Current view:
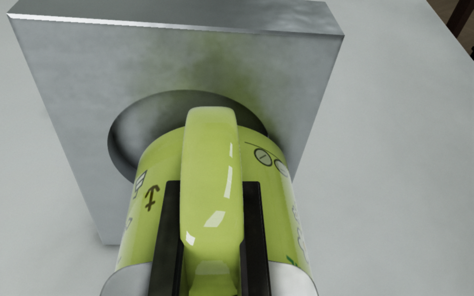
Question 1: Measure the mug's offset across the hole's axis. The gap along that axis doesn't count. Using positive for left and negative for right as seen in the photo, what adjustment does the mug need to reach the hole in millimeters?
+13 mm
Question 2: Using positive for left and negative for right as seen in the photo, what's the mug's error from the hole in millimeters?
-13 mm
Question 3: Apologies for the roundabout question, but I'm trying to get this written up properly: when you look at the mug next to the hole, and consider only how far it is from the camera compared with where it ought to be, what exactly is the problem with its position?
It's too far from the camera
